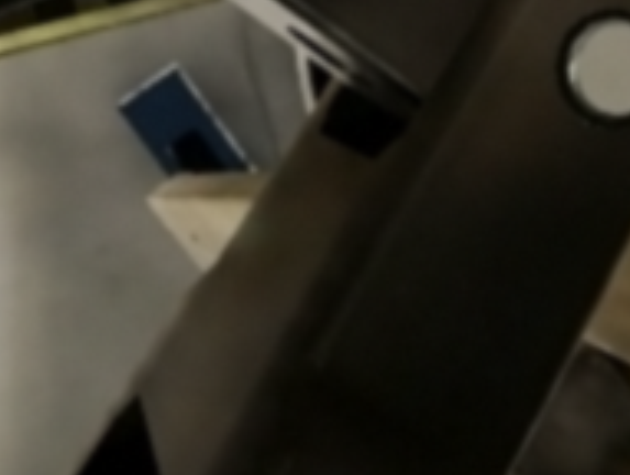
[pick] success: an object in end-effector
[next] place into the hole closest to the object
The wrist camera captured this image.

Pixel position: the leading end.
(189, 225)
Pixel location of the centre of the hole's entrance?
(204, 170)
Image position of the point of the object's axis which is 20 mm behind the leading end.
(211, 225)
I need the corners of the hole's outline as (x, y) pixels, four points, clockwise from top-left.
(165, 147), (195, 126), (244, 192), (214, 214)
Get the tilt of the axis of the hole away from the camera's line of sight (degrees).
6 deg
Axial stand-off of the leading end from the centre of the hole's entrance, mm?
Hard to tell from nearly end-on: about 95 to 141 mm. A look from the side would help.
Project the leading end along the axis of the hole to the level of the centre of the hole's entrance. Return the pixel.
(187, 168)
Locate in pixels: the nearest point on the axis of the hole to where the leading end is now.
(213, 228)
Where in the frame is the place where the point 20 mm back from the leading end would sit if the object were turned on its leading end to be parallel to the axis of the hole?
(190, 239)
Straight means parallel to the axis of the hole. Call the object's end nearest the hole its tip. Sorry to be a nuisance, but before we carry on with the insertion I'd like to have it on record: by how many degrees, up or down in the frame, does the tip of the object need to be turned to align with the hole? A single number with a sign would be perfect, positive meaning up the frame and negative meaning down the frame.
+8°
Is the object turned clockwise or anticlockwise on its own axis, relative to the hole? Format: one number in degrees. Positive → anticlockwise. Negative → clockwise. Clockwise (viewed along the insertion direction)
+2
